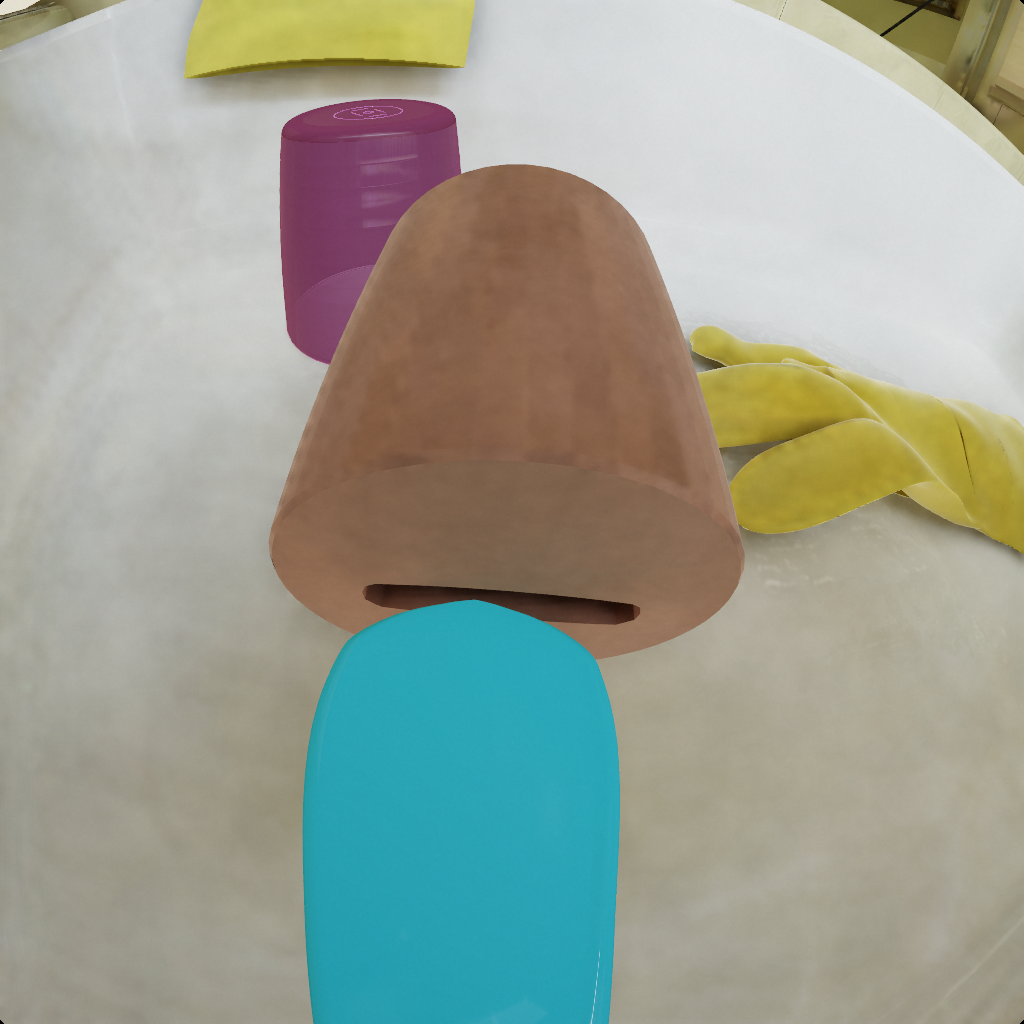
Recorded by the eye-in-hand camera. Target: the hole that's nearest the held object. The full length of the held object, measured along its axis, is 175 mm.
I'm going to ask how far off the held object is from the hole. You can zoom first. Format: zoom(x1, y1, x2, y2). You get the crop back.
zoom(150, 440, 670, 960)
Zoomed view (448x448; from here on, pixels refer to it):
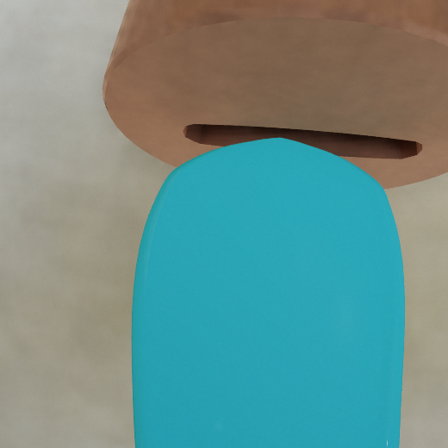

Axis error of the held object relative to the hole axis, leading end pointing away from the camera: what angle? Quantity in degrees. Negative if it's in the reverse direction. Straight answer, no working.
+8

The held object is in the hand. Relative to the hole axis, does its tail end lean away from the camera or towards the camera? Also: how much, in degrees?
8° towards

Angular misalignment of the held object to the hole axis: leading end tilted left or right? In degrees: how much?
2° left
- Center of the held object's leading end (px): (277, 147)
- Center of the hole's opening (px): (305, 142)
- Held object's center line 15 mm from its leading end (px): (273, 282)
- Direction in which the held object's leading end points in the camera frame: [-0.01, -0.76, 0.65]
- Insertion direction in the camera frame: [0.03, -0.84, 0.54]
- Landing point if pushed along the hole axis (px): (277, 139)
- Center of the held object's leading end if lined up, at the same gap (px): (305, 149)
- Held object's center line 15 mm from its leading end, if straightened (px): (268, 285)
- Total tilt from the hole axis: 8°
